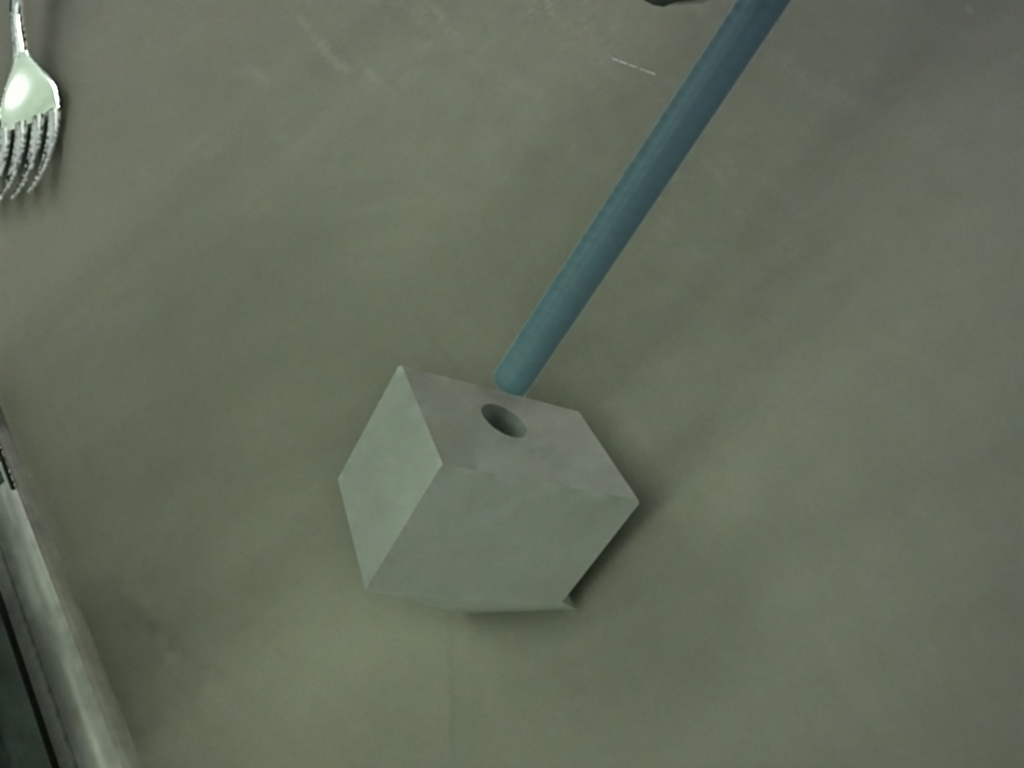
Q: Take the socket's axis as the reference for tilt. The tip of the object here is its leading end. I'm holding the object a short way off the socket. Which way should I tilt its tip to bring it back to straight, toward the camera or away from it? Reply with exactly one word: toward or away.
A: away
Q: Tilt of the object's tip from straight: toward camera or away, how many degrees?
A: Toward, 3°
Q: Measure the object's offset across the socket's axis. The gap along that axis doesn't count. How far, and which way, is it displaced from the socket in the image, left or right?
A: 3 mm left
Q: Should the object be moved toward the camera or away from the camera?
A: away from the camera
